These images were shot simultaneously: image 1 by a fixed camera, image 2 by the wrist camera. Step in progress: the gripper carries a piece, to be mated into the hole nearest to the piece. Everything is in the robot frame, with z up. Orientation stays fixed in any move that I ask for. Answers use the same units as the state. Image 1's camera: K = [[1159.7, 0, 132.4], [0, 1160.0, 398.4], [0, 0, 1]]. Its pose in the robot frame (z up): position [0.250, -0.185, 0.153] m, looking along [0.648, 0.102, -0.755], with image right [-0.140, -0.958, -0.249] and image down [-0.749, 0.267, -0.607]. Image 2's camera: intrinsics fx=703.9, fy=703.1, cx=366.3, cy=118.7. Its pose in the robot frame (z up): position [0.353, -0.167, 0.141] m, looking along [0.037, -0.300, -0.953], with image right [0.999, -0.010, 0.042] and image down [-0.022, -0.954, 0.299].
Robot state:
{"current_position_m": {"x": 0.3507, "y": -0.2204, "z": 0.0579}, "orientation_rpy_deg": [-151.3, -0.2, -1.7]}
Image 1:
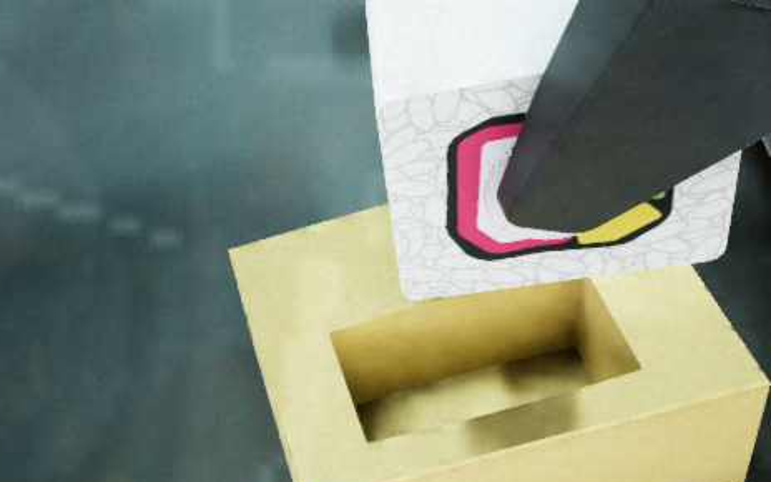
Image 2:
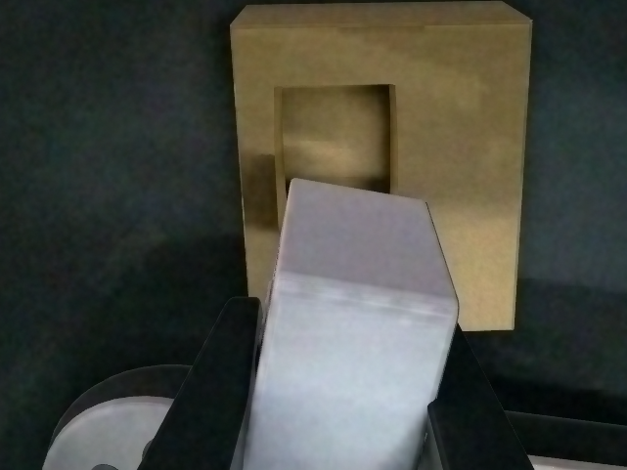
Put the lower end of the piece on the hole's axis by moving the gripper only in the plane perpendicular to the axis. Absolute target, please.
{"x": 0.3511, "y": -0.2114, "z": 0.0579}
